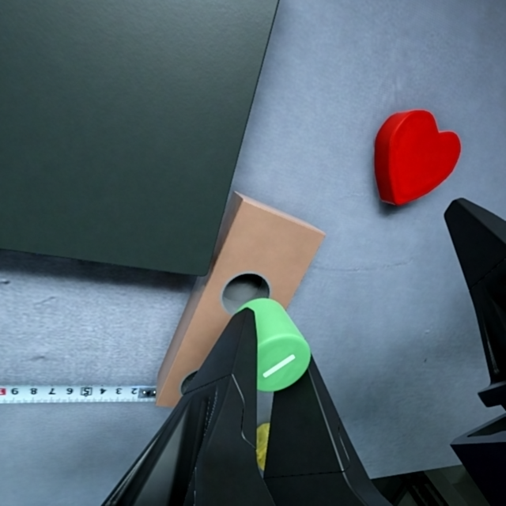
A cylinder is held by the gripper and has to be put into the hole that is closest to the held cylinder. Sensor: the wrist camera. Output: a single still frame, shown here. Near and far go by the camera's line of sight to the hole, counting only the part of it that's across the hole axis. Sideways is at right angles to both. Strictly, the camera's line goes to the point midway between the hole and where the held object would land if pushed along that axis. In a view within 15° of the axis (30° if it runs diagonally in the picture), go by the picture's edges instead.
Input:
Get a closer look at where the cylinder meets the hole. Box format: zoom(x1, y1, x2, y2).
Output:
zoom(120, 200, 310, 390)
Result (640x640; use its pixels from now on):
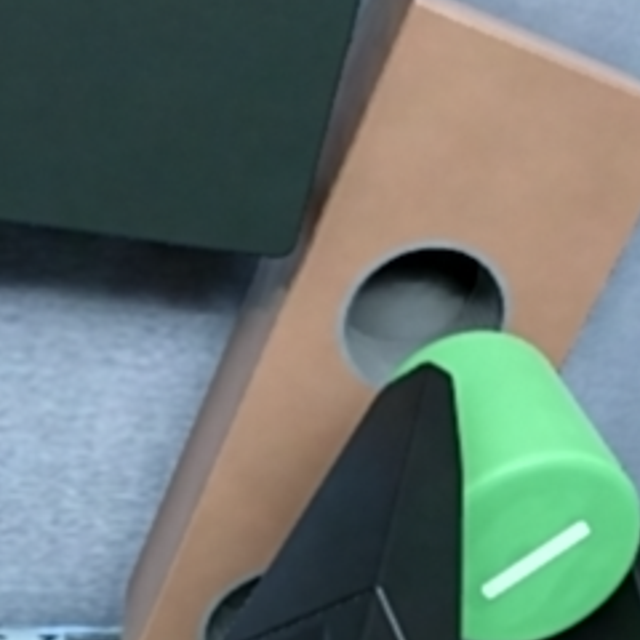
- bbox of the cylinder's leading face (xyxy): [367, 327, 555, 493]
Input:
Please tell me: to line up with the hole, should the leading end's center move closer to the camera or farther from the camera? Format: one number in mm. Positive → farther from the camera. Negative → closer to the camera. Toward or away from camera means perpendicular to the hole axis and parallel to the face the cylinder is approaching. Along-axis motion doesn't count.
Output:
3.5
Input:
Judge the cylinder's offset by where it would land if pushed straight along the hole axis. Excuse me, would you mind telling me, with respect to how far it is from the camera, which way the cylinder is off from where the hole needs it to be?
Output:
Too near the camera
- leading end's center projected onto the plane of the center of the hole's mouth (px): (416, 307)
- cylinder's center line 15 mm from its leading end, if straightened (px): (495, 483)
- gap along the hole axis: 30.8 mm
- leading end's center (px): (463, 413)
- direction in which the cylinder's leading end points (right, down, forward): [-0.28, -0.36, 0.89]
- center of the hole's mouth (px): (425, 321)
